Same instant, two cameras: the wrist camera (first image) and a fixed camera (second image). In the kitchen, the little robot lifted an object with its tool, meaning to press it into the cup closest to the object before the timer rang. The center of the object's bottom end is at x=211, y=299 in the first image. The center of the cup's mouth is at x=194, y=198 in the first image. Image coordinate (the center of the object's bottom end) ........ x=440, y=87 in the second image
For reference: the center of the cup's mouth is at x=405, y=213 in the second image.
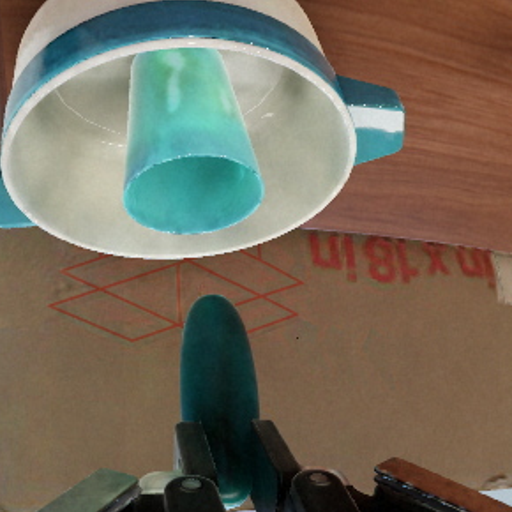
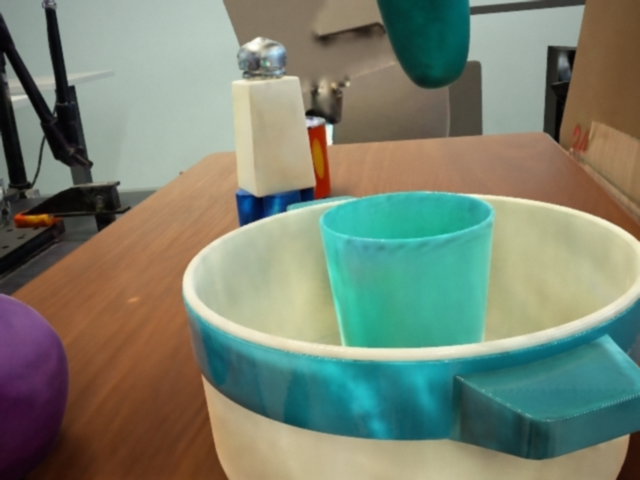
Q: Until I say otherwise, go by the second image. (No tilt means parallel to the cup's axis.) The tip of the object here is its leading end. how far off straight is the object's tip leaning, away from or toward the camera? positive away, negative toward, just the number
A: +3.6°

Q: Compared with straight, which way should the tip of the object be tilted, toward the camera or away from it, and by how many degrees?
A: Toward the camera, 3.6°

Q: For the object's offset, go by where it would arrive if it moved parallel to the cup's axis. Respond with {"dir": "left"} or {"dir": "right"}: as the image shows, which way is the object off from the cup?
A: {"dir": "right"}

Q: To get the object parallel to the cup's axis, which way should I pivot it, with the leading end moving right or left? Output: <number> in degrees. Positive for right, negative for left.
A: -8.9

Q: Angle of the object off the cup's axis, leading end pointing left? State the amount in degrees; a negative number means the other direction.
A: -8.9

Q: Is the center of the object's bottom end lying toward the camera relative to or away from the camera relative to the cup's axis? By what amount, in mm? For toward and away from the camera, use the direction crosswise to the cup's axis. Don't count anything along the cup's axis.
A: Away, 5.2 mm

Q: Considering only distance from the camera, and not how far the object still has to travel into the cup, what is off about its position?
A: It is too far from the camera
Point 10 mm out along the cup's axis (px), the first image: x=196, y=222
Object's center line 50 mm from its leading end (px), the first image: x=220, y=440
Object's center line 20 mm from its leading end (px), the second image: x=425, y=12
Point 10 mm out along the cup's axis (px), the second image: x=403, y=178
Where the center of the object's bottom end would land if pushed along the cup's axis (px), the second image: x=444, y=206
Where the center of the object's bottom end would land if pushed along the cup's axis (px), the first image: x=201, y=216

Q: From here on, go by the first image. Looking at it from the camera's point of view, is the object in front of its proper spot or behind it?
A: behind

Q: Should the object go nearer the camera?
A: Yes
